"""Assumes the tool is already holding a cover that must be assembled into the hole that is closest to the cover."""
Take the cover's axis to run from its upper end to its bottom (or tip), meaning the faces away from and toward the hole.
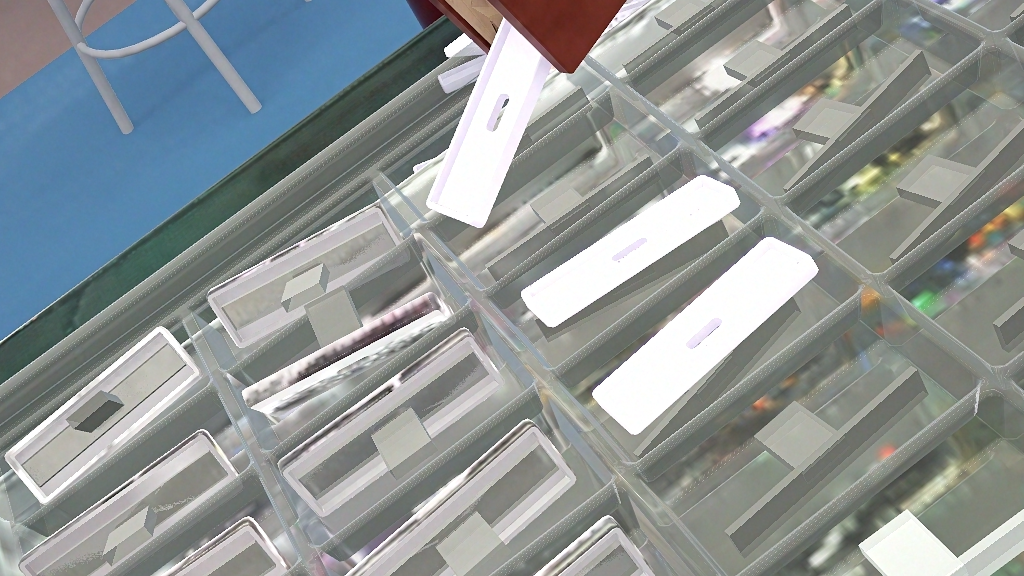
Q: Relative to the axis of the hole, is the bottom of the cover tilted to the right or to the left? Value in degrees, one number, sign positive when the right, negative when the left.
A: 22.6
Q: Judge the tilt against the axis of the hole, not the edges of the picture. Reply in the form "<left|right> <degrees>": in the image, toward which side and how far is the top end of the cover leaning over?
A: left 22.6
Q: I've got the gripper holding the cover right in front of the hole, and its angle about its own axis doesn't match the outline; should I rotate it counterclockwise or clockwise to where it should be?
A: Rotate it 18.3° clockwise.
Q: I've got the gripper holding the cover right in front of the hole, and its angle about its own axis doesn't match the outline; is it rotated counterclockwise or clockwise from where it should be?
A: It's rotated 18.3° counterclockwise from where it should be.
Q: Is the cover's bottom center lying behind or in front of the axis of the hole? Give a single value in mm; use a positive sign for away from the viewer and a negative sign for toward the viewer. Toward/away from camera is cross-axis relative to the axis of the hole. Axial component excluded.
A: -1.8
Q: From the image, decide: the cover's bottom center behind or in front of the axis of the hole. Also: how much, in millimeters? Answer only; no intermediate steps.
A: 1.8 mm in front
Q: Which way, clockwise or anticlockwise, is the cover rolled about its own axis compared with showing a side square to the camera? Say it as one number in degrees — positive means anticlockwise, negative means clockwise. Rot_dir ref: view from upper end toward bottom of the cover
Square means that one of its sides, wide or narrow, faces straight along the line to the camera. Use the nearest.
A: 8.6
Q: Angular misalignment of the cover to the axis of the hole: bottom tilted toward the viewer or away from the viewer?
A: away
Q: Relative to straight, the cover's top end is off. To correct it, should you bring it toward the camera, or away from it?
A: away
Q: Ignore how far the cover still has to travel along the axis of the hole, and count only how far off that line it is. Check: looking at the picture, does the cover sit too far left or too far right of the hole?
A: Too far left
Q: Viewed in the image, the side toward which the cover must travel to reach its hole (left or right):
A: Right
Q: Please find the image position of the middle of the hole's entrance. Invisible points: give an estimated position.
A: [550, 186]
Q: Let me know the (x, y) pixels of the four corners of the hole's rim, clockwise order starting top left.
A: [427, 228], [614, 90], [680, 142], [481, 291]
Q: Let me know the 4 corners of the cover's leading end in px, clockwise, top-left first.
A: [523, 6], [574, 16], [484, 230], [436, 211]
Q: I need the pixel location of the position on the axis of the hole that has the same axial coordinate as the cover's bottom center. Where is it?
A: [506, 107]
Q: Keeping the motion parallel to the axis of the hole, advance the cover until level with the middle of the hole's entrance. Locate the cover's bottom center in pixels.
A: [548, 195]
